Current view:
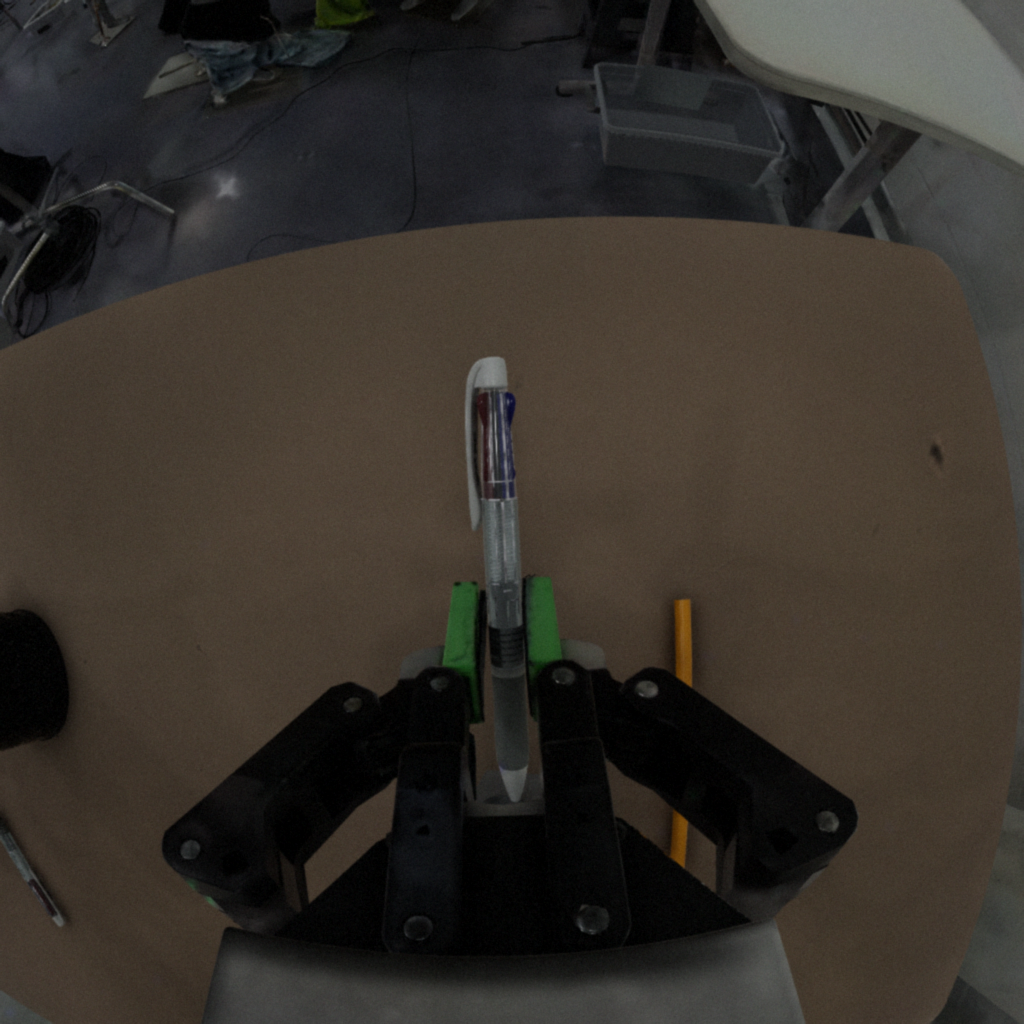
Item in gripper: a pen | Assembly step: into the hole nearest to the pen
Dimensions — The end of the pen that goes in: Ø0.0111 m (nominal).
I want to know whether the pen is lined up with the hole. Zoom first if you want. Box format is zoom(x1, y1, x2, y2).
zoom(450, 700, 590, 840)
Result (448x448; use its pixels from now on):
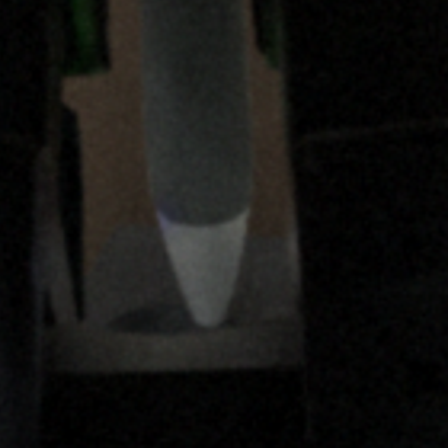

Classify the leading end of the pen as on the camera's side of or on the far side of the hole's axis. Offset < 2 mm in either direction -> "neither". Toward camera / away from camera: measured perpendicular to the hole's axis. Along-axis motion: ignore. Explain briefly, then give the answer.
Leading end at (209, 318), hole at (167, 346)
Gap along the axis ≈ 0.4 mm
Pushed straight in, it lands at (209, 320)
Its miss has a component of 22.8 px away from the camera
Scale that way ≈ 5.43 px/mm
Offset = 22.8 / 5.43 = 4.2 mm
Answer: Far side

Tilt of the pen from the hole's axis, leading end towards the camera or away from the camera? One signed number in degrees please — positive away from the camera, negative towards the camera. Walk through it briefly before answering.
Leading end at (209, 318)
30 mm back along its center line: (196, 88)
If it were straight, that would be at (194, 85)
The difference has a component of 3.4 px towards the camera
At about 4.72 px/mm, that's 3.4 / 4.72 = 0.7 mm
Its tail end leans asin(0.7 / 30) = 1° that way, so its leading end points away from the camera
Answer: +1

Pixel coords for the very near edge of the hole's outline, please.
(169, 392)

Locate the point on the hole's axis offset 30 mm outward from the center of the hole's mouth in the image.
(148, 111)

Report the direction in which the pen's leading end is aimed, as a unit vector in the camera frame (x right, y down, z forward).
[0.05, 0.99, 0.12]

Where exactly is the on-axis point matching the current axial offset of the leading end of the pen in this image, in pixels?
(166, 343)

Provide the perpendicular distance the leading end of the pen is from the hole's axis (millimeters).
6.3
